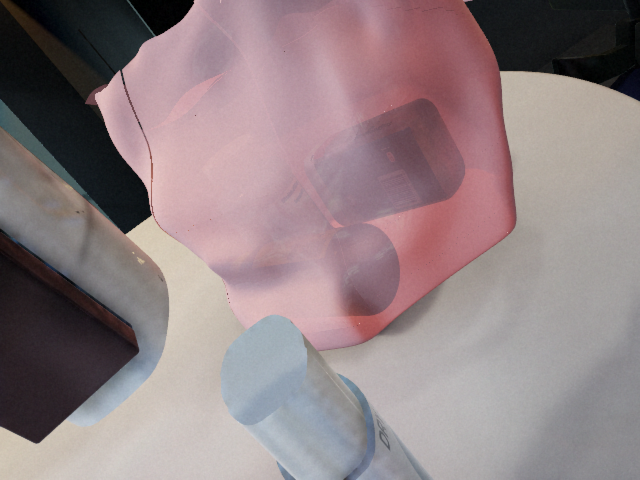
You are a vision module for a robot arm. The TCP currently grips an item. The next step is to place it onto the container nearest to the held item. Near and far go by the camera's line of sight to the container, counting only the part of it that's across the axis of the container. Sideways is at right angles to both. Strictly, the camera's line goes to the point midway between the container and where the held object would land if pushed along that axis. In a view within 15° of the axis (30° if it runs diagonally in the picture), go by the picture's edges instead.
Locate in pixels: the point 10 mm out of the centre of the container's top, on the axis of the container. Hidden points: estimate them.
[235, 336]
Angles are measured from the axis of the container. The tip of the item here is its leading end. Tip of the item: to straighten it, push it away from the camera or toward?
Toward
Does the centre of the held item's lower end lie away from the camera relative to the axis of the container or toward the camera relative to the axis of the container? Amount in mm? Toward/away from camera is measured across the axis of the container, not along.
toward, 10.2 mm
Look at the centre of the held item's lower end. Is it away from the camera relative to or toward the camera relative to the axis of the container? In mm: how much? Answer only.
toward, 10.2 mm
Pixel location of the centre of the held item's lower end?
[109, 326]
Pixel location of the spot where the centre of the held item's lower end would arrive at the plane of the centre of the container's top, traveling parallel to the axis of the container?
[221, 434]
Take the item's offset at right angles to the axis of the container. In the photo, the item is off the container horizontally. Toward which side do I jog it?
The right side
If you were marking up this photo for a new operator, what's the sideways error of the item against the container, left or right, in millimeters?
Left, 17.6 mm
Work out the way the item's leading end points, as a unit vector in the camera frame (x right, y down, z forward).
[0.52, 0.62, 0.58]
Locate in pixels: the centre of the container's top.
[260, 363]
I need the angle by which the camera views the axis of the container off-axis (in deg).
61°
